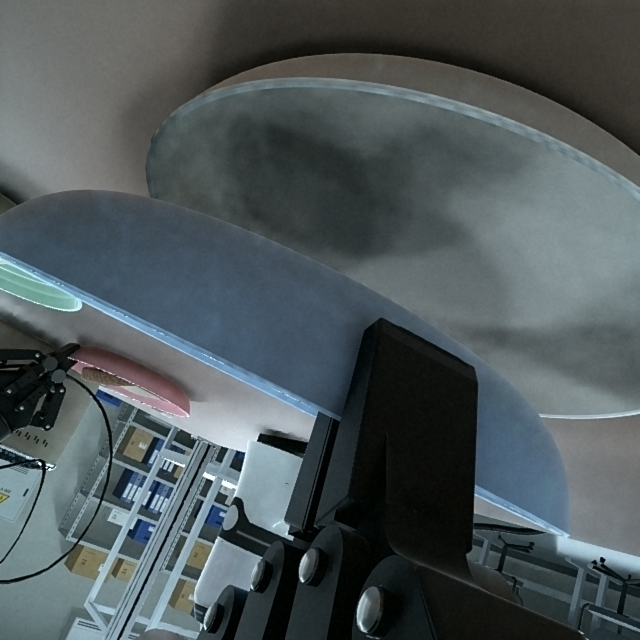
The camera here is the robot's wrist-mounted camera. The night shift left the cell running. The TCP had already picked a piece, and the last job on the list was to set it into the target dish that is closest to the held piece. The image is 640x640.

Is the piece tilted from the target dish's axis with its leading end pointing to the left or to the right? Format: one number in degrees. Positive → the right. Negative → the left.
+3
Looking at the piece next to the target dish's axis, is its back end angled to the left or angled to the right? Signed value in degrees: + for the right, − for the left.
-3
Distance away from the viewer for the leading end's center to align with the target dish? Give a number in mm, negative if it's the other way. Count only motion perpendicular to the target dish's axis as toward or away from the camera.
+1.6
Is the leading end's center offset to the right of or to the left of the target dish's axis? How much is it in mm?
28.2 mm left
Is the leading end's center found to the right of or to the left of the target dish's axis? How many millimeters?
28.2 mm left
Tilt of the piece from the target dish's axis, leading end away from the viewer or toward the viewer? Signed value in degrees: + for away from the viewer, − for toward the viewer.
-10
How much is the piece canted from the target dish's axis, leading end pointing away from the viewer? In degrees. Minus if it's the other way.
-10
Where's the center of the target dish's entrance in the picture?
[400, 301]
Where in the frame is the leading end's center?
[309, 314]
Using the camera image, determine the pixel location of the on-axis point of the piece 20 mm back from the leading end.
[284, 365]
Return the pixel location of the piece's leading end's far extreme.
[311, 343]
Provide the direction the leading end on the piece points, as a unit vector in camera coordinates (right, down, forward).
[0.44, -0.88, 0.16]
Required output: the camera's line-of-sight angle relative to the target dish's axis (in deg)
66
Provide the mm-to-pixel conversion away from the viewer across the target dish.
1.2
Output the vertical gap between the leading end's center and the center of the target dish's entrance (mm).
18.4
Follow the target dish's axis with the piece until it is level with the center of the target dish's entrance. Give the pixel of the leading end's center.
[329, 270]
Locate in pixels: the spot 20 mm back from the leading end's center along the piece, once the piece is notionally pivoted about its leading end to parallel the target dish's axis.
[287, 365]
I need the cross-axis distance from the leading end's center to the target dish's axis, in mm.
28.2
